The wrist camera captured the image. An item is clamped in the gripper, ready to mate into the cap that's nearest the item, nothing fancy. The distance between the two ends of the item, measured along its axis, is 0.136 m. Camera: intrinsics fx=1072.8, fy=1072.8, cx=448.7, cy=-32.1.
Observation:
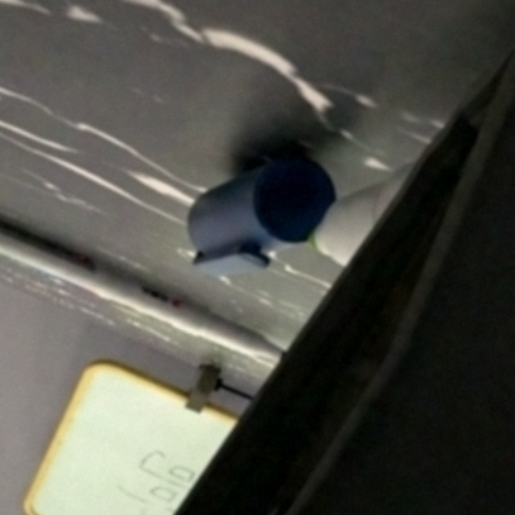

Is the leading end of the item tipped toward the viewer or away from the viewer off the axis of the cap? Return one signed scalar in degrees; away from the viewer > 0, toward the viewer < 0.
1

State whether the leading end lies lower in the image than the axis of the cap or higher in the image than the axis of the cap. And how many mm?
5.5 mm lower

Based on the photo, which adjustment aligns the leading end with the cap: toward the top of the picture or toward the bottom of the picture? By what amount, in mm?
5.5 mm up

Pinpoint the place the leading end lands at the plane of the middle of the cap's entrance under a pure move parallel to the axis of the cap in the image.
(308, 242)

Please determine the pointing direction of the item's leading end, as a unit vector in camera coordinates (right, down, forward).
[-0.39, 0.29, 0.87]

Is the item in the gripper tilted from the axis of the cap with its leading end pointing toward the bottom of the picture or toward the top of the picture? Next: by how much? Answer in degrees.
0°

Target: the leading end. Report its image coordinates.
(313, 241)

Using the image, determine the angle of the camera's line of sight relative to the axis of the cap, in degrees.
17

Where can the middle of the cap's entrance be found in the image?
(295, 199)

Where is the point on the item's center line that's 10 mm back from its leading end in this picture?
(337, 235)

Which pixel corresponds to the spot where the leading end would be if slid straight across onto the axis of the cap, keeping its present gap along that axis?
(300, 197)

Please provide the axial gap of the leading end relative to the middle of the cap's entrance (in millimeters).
2.2
